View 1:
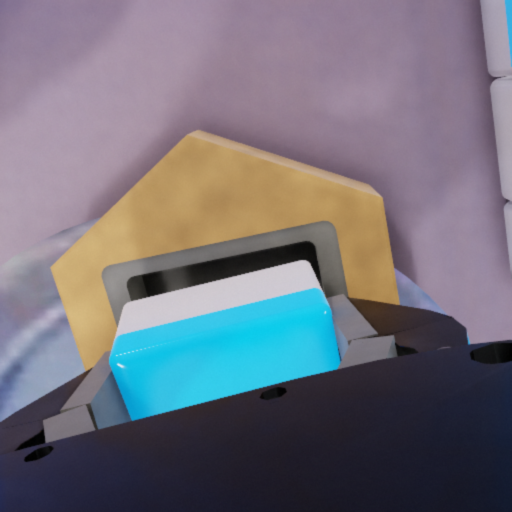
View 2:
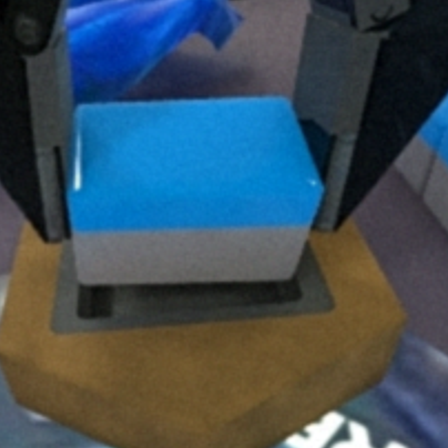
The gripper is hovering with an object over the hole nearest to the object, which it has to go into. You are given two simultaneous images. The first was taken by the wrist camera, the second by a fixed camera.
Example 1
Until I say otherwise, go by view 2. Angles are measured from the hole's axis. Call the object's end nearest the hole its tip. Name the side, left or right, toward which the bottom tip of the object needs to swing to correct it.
right

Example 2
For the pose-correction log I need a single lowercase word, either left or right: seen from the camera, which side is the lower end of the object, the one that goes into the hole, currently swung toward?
left

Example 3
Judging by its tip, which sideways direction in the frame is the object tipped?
Left

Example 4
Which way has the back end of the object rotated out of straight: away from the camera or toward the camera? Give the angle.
Toward the camera, 8°

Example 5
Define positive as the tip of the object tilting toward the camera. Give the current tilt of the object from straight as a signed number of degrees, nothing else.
-8
